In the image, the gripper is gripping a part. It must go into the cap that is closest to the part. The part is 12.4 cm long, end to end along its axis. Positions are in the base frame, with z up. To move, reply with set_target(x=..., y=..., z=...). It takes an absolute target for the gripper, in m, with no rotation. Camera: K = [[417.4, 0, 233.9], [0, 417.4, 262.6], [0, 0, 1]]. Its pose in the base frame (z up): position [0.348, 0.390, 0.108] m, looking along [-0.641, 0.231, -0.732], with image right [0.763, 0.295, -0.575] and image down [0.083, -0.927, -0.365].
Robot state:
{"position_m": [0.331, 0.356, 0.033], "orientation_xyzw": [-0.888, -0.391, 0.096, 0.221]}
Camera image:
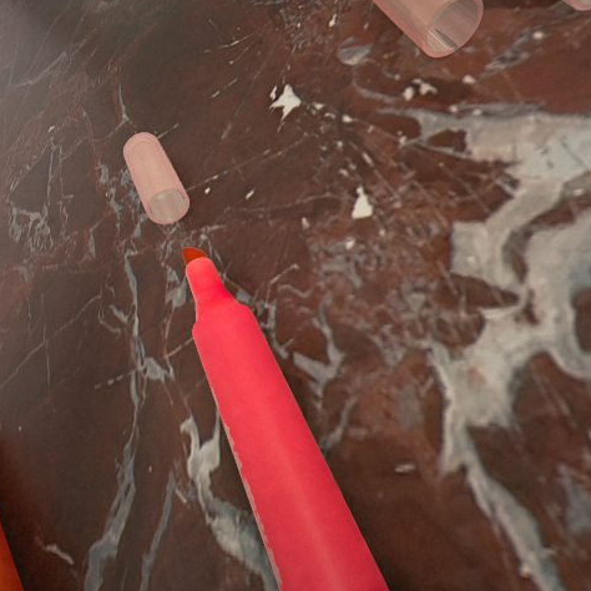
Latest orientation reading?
[-0.888, -0.391, 0.096, 0.221]
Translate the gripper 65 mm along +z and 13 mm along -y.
set_target(x=0.331, y=0.343, z=0.098)
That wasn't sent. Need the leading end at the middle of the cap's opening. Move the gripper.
set_target(x=0.310, y=0.371, z=0.029)
